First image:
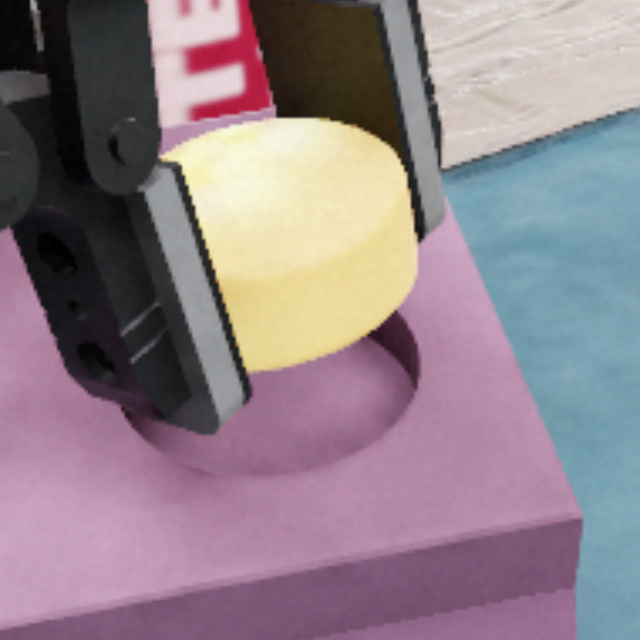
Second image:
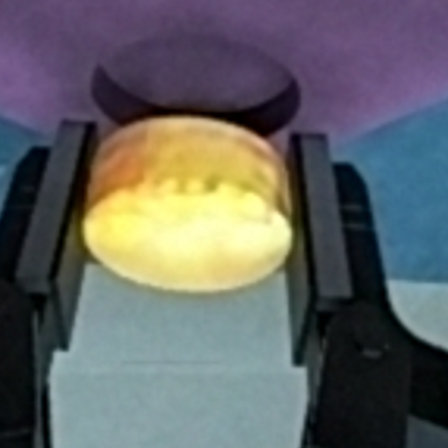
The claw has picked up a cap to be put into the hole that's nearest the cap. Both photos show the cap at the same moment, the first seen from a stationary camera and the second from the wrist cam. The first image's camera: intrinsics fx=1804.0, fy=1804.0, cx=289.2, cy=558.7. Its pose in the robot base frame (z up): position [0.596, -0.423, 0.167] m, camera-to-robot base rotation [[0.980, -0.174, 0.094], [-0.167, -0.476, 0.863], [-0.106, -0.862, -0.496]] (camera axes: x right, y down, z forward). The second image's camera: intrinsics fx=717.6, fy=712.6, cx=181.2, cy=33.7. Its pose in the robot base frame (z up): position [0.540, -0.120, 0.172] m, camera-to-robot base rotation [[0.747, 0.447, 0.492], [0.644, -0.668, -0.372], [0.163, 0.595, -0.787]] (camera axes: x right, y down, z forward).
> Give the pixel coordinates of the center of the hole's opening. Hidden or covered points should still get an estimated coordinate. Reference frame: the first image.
(267, 366)
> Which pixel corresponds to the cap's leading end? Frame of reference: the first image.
(278, 293)
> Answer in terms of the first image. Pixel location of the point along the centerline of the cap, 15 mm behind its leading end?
(258, 200)
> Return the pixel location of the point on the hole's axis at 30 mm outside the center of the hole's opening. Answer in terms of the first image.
(255, 202)
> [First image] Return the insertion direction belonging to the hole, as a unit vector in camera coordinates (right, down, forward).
[0.04, 0.64, 0.77]
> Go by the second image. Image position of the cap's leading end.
(188, 173)
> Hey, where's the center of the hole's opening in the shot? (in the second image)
(194, 98)
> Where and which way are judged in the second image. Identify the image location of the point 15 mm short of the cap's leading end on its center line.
(184, 238)
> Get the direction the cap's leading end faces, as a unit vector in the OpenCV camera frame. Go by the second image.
[0.06, -0.67, 0.74]
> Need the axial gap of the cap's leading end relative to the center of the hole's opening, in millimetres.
15.8 mm
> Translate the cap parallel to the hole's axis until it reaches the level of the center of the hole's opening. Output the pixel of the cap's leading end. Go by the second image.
(193, 106)
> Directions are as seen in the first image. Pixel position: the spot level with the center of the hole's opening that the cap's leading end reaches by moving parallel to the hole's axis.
(283, 376)
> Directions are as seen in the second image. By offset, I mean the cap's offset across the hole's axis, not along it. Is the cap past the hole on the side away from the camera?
Yes
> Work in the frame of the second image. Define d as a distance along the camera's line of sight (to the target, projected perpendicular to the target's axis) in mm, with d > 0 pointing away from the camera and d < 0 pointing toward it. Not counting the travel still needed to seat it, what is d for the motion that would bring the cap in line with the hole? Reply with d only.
-3.2
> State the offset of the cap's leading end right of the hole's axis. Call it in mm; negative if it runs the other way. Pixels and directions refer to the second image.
-0.2
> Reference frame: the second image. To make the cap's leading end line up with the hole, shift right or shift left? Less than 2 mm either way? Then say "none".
none
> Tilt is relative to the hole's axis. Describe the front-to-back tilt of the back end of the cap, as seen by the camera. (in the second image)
Leaning toward the camera
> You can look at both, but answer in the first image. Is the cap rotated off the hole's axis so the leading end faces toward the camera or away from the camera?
toward
